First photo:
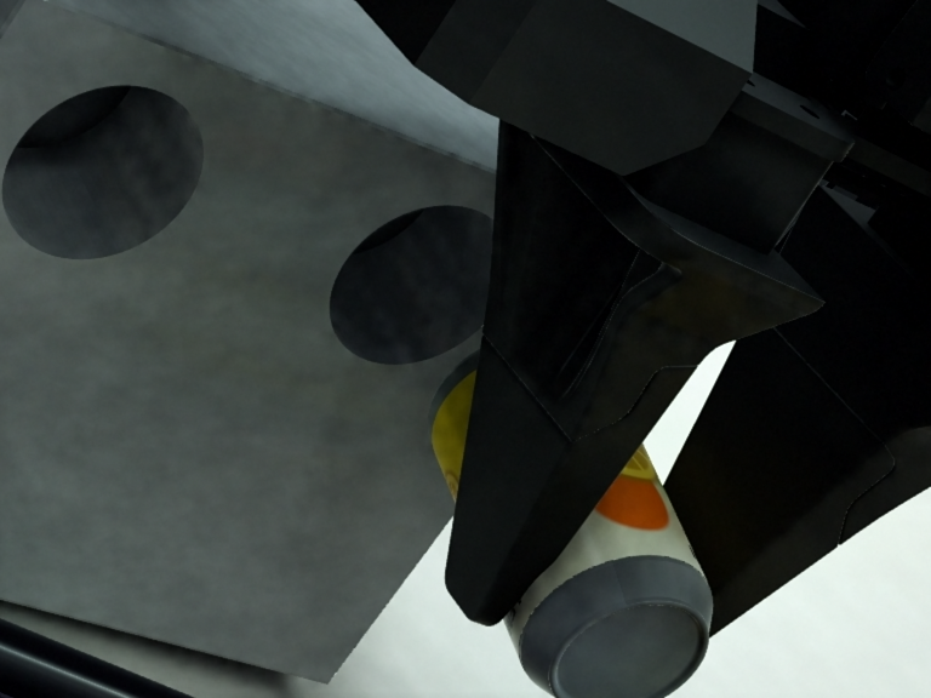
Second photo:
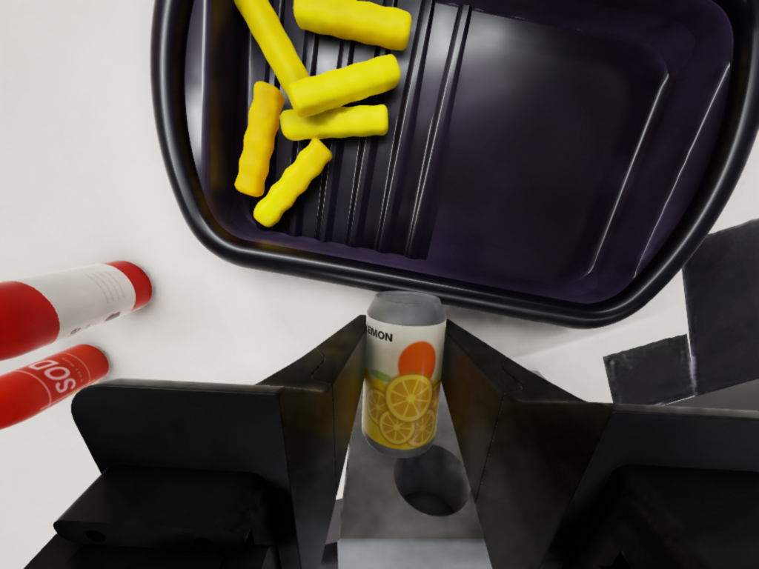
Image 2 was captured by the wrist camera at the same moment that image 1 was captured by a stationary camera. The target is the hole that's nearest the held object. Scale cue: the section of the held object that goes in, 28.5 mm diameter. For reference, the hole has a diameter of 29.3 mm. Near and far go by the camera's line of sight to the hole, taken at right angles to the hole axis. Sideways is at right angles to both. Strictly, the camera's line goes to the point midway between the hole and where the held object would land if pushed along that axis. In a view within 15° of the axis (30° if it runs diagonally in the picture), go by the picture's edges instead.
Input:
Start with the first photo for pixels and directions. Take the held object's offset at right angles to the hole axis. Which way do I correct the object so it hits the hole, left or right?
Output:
left
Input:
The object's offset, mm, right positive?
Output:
3 mm
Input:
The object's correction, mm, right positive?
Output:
-3 mm
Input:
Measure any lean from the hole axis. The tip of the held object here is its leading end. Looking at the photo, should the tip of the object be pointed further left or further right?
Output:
It should be pointed further left.
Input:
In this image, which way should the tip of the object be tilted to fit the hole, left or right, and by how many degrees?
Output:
Left, 6.4 degrees
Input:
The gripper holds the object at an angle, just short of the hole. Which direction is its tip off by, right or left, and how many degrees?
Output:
Right, 6.4 degrees
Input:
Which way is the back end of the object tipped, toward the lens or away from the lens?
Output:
Away from the lens
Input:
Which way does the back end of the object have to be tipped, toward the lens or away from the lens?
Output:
Toward the lens
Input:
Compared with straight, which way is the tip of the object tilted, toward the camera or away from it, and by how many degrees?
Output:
Toward the camera, 1.8°
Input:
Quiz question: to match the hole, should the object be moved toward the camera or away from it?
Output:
Toward it
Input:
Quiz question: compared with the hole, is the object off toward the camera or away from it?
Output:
Away from it
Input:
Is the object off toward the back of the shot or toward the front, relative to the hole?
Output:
Toward the back
